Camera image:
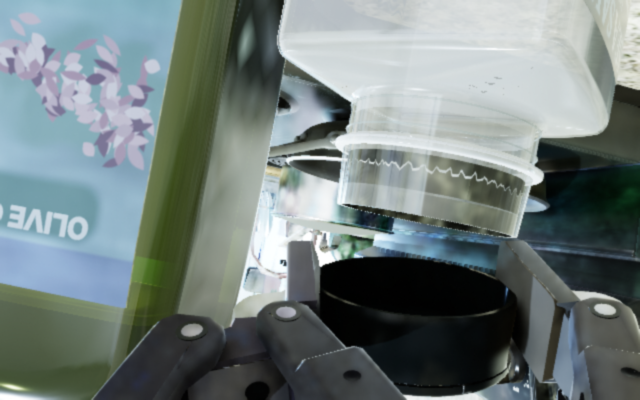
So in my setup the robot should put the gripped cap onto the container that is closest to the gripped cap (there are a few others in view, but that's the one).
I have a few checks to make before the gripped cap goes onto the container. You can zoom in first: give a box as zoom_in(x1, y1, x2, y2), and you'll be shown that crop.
zoom_in(200, 30, 570, 400)
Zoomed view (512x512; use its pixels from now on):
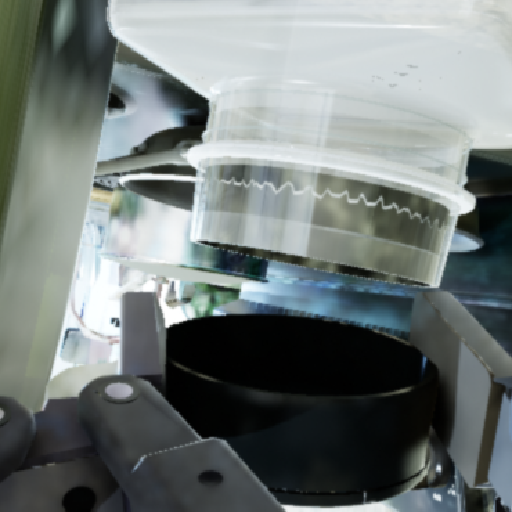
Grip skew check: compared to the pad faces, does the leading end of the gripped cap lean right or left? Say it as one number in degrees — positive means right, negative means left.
2
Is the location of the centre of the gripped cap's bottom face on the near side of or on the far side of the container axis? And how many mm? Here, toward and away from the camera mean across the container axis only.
Hard to tell from this view: somewhere between 13.0 mm to the near side and 11.0 mm to the far side. I'd look again from closer, or from another side.
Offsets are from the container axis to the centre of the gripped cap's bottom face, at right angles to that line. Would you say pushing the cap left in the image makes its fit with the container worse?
Yes
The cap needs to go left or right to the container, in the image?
Right
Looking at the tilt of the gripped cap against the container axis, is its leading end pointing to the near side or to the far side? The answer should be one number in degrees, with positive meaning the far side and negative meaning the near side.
-13
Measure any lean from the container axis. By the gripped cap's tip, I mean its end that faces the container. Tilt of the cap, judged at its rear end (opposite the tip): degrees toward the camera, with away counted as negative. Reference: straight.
-13°
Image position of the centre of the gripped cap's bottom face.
(292, 349)
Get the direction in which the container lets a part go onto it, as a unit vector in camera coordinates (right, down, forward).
[0.18, -0.98, 0.05]
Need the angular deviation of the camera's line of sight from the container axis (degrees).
87
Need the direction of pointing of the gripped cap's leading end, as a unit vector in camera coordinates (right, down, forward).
[0.05, -0.99, -0.16]
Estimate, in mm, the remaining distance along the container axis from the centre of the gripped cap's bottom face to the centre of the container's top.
16.7 mm
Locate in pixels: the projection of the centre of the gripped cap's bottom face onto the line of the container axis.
(295, 349)
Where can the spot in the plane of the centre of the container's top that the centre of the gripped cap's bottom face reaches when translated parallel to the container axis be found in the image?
(307, 264)
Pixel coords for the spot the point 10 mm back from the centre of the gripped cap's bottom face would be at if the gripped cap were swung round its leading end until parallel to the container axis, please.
(283, 400)
